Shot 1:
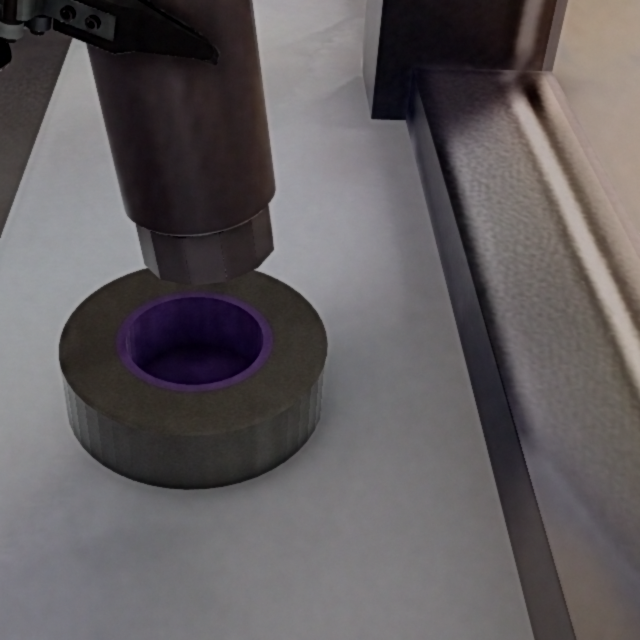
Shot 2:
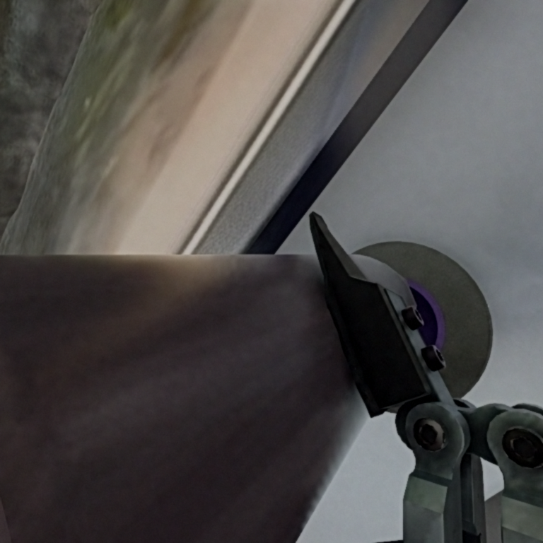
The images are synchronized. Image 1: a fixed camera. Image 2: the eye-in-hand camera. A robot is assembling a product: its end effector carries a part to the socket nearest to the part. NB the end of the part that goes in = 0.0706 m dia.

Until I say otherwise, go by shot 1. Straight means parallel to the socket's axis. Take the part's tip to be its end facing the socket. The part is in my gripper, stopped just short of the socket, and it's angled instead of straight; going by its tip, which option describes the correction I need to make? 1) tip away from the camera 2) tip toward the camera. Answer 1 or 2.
1
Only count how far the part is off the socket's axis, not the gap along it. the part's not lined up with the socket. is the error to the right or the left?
to the right
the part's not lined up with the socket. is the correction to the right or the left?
to the left
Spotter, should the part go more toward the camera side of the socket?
No
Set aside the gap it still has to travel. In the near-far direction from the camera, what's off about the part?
It's too near the camera.
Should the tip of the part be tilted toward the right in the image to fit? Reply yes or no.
no
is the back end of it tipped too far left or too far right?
left
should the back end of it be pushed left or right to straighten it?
right
